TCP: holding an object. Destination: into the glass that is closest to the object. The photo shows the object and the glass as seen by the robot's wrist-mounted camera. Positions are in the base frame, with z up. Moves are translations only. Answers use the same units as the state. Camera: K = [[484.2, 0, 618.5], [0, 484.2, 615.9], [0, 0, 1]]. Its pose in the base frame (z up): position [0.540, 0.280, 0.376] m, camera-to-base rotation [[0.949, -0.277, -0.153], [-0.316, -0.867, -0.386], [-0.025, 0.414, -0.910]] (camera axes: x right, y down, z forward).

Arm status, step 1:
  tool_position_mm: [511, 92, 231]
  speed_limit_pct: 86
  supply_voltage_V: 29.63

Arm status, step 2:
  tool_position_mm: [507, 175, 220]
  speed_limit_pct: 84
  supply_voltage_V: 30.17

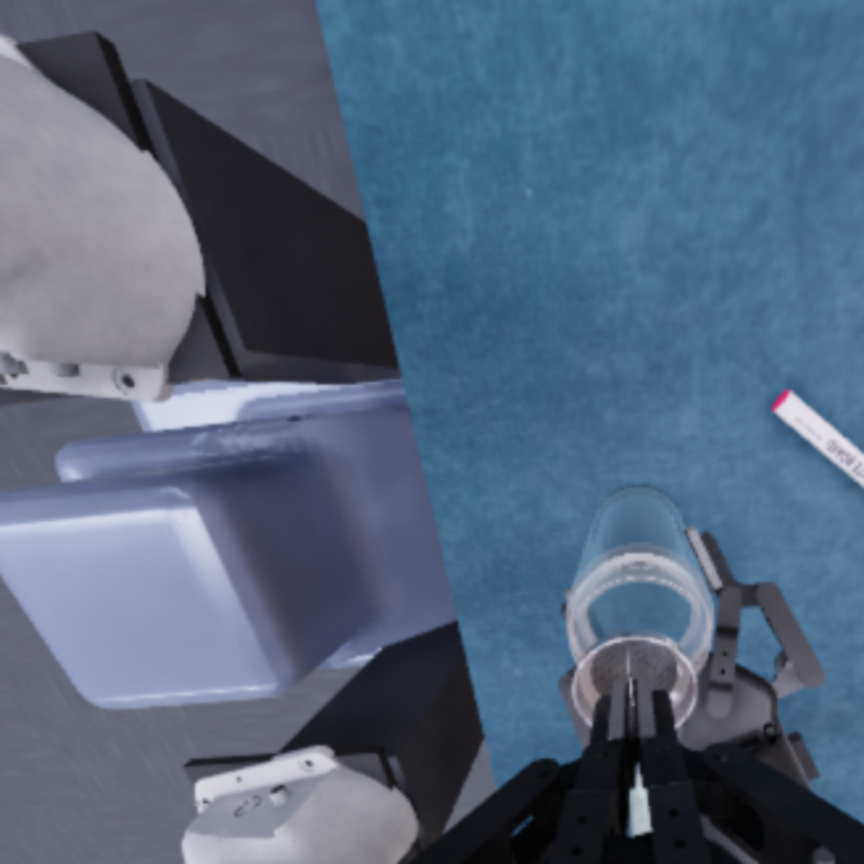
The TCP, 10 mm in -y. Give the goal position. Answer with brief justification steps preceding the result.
Now at [507, 175, 220]
Move by [0, -10, 0]
x: 507 + 0 = 507
y: 175 - 10 = 165
z: 220 + 0 = 220
Answer: [507, 165, 220]
